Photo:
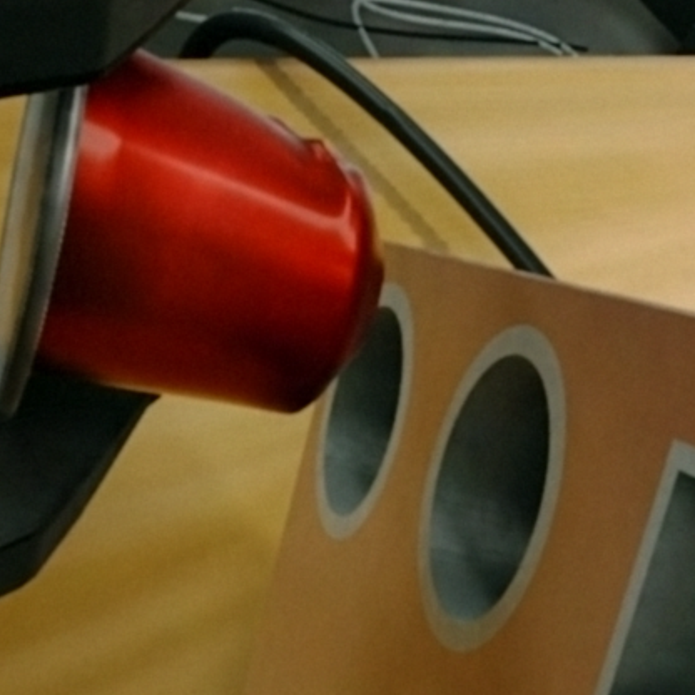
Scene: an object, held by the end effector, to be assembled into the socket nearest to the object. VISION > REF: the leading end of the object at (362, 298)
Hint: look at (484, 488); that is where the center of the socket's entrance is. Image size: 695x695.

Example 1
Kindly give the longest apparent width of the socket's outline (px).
274

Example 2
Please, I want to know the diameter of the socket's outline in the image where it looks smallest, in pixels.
107

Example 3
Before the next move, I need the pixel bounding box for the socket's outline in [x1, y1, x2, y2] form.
[429, 354, 550, 623]

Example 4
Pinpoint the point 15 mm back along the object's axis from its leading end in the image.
(193, 245)

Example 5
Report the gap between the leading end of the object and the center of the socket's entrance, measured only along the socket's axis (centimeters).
1.74

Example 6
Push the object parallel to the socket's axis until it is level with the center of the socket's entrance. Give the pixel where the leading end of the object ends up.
(529, 353)

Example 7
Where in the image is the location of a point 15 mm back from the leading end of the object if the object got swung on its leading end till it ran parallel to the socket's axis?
(193, 244)

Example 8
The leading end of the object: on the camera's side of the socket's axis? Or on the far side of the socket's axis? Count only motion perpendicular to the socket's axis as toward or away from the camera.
camera's side

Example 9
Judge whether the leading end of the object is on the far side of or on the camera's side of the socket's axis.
camera's side

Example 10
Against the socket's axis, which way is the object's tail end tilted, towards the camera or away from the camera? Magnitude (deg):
0.0°

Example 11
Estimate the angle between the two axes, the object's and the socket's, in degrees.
0.4
